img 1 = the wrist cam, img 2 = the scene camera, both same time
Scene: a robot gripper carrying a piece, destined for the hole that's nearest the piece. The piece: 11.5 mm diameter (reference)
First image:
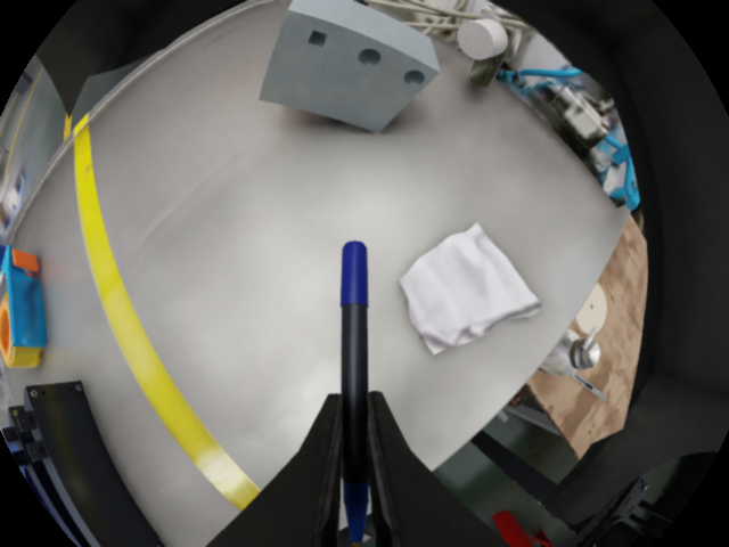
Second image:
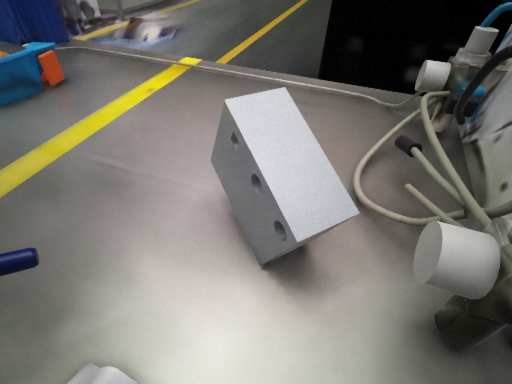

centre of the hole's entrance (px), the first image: (369, 57)
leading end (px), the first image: (354, 245)
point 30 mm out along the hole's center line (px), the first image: (369, 83)
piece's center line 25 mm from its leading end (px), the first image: (354, 300)
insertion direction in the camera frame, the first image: [0.01, -0.98, 0.19]
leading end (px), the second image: (37, 256)
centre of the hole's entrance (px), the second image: (256, 184)
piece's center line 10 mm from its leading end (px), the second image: (13, 261)
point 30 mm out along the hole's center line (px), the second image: (217, 197)
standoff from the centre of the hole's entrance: 134 mm
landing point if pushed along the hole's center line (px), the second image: (251, 182)
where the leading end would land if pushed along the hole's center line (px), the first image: (359, 60)
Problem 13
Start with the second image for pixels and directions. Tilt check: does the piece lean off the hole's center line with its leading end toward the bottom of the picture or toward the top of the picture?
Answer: down
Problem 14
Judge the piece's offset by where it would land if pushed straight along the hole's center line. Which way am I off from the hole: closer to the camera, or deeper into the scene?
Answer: Deeper into the scene.
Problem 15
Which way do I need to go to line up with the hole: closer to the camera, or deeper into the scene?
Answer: Closer to the camera.
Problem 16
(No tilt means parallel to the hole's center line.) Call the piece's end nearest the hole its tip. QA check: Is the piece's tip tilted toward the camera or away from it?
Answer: The tip is tilted 8° away from the camera.
